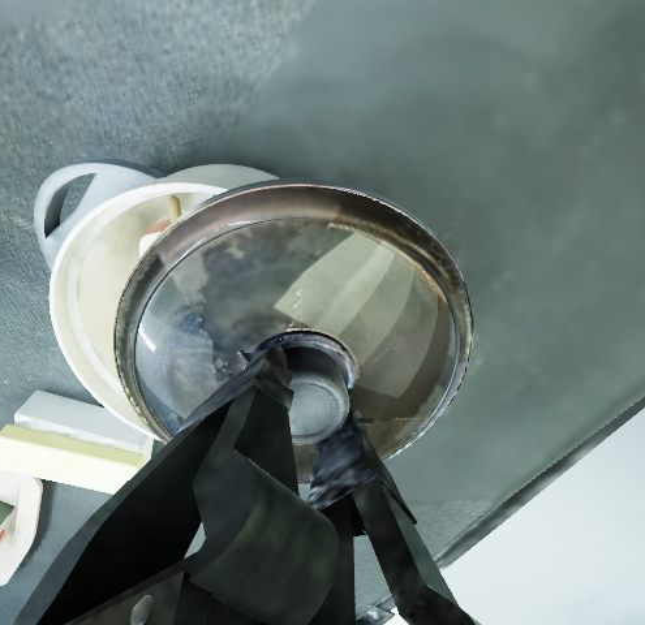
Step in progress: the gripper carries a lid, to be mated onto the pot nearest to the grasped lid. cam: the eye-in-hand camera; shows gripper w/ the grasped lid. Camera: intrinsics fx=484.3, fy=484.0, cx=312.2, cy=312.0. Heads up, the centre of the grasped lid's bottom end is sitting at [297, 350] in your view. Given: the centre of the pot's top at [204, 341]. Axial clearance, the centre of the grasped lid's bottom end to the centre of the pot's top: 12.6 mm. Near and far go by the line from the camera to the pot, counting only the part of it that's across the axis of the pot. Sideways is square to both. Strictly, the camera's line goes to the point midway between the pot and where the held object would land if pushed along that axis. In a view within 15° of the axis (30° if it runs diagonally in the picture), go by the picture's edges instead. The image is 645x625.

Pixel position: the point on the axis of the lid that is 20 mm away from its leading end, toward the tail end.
[301, 387]
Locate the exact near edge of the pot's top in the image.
[249, 196]
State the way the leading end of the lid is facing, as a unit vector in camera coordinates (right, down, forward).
[-0.09, -0.49, 0.87]
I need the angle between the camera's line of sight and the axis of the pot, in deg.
37.3
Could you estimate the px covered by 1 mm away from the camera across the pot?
2.2
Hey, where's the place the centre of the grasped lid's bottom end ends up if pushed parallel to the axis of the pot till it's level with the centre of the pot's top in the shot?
[302, 330]
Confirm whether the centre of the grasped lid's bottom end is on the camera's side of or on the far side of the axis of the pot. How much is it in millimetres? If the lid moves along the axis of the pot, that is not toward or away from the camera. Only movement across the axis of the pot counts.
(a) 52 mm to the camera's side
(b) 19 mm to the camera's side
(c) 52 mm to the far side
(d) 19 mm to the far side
b
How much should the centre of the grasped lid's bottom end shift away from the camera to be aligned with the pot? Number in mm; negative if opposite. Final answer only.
19
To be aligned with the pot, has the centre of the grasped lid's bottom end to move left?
Yes
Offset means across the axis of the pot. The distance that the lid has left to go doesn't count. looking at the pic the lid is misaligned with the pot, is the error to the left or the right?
to the right
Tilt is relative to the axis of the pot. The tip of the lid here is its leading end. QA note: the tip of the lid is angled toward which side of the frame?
Left
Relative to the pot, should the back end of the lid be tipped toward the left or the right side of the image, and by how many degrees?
Toward the left side, 9.5 degrees
